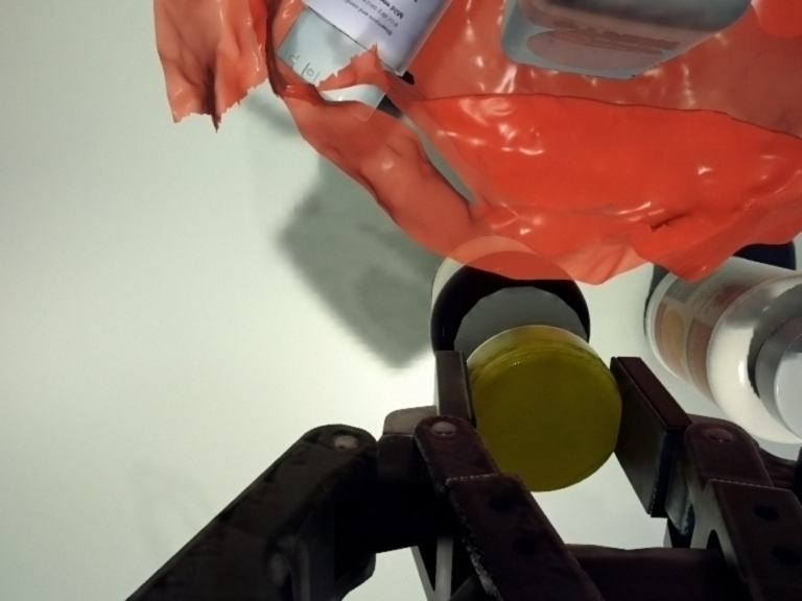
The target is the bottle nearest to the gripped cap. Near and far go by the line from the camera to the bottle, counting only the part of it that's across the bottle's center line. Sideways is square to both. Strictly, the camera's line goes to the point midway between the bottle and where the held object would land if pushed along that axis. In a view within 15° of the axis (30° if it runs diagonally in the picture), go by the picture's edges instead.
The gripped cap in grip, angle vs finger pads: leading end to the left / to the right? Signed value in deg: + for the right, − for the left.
0
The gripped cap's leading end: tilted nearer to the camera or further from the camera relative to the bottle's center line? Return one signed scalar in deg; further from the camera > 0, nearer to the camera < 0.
-11
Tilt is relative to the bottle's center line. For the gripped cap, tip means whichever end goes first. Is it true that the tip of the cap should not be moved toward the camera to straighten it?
Yes
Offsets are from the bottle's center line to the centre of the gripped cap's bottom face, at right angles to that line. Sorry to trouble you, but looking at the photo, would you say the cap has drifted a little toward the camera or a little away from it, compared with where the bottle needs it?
away
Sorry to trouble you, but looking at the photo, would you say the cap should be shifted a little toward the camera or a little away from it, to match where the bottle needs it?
toward
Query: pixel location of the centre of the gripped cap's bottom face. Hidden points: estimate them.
(531, 395)
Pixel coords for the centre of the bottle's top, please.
(520, 352)
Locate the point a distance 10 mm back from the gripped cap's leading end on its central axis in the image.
(538, 415)
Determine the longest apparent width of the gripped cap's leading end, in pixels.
154
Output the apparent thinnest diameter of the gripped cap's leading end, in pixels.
134
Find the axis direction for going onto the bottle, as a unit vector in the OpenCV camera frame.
[0.05, -0.17, 0.98]
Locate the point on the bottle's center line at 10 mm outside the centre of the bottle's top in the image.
(525, 361)
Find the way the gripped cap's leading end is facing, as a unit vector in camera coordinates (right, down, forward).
[0.02, -0.35, 0.94]
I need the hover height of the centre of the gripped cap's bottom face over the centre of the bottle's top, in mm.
8
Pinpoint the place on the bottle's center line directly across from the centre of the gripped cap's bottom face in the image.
(524, 360)
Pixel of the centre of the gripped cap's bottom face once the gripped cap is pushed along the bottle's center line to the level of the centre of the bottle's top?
(527, 386)
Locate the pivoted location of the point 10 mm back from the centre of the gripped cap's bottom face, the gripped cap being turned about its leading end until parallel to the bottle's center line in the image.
(537, 408)
